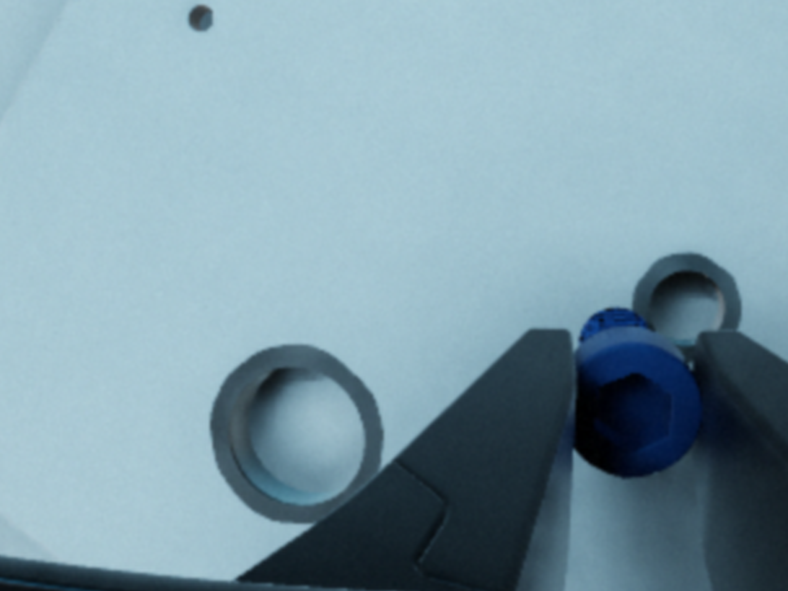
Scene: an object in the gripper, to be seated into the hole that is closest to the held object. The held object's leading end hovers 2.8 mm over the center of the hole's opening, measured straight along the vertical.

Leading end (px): [615, 341]
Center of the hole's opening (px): [686, 308]
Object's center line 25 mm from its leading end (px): [631, 397]
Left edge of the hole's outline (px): [648, 308]
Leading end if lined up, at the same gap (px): [688, 310]
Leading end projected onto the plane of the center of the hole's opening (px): [615, 339]
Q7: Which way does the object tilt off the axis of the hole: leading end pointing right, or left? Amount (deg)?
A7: Left, 4°
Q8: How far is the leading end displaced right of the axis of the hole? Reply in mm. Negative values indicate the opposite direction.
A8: -8.3
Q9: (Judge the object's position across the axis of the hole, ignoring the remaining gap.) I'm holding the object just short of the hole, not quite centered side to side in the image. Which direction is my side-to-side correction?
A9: Rightward.
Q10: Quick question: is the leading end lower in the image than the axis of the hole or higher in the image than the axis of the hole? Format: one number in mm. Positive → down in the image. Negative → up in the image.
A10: 3.6
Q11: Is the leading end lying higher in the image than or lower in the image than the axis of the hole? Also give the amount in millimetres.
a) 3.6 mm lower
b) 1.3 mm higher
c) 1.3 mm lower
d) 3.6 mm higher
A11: a
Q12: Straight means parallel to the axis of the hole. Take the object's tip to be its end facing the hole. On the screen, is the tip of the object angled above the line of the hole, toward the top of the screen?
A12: Yes
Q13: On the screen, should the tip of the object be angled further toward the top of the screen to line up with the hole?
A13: No
